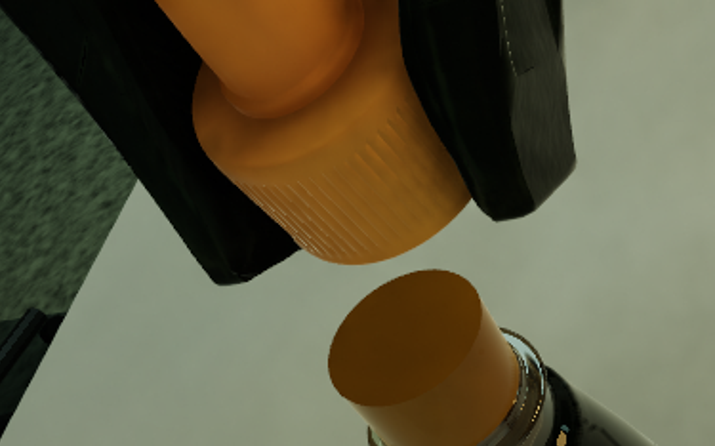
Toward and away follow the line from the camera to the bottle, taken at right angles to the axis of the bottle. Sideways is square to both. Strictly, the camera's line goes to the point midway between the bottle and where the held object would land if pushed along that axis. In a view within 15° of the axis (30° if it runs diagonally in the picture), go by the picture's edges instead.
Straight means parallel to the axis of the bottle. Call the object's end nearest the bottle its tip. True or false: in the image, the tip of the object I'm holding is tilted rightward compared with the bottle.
True

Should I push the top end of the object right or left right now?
Right

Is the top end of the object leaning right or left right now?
Left

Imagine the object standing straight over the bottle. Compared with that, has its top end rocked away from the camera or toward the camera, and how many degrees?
Toward the camera, 10 degrees.

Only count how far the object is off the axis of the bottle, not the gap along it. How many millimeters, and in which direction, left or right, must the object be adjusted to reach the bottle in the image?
12 mm, left
